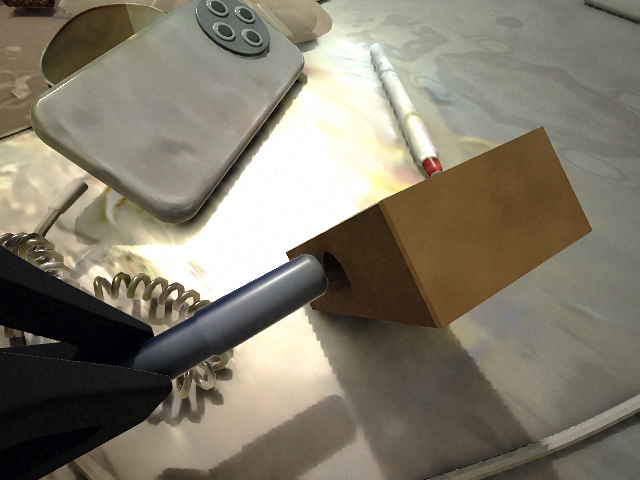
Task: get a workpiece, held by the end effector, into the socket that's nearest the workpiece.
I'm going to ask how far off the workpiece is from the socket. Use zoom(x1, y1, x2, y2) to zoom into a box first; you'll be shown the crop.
zoom(140, 170, 420, 450)
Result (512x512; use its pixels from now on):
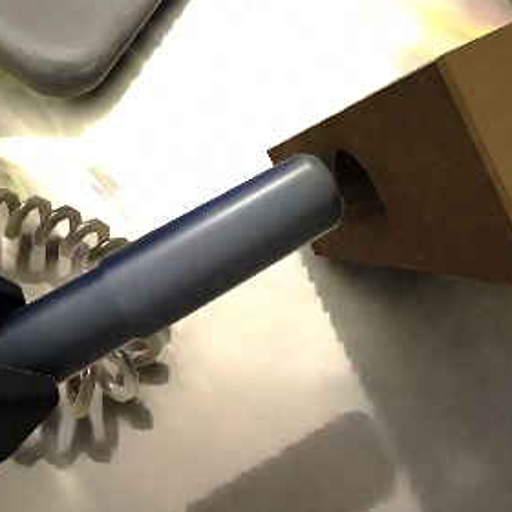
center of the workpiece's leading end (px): (328, 183)
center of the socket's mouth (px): (361, 196)
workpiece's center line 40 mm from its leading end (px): (87, 319)
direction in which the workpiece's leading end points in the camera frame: [0.85, -0.45, 0.28]
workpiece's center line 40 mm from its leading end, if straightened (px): (80, 308)
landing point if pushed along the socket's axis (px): (341, 176)

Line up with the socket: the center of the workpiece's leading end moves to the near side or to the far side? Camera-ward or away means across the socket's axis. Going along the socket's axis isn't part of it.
near side

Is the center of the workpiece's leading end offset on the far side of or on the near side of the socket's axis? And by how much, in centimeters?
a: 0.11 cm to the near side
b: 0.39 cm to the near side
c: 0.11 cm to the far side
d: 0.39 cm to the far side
d

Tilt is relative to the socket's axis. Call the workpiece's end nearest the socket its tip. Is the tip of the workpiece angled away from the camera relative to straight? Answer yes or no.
no

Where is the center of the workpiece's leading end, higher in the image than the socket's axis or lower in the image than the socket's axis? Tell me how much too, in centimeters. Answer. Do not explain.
higher, 0.41 cm

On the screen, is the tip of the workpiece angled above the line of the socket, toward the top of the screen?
Yes

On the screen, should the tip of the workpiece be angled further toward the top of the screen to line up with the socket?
No
